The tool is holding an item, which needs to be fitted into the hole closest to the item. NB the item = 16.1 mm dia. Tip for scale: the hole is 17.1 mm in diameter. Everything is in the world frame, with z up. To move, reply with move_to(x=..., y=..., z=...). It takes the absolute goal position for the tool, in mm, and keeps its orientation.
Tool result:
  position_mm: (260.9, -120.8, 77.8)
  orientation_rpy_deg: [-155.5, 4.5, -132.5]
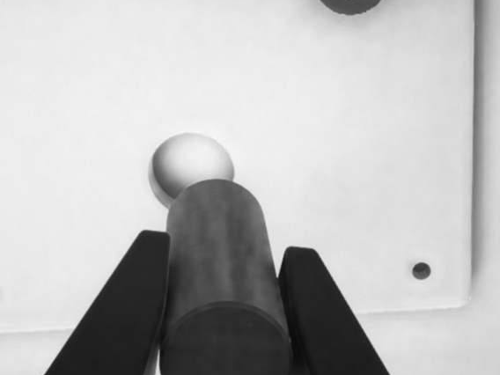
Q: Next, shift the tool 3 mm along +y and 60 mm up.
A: move_to(x=260.9, y=-117.8, z=137.8)
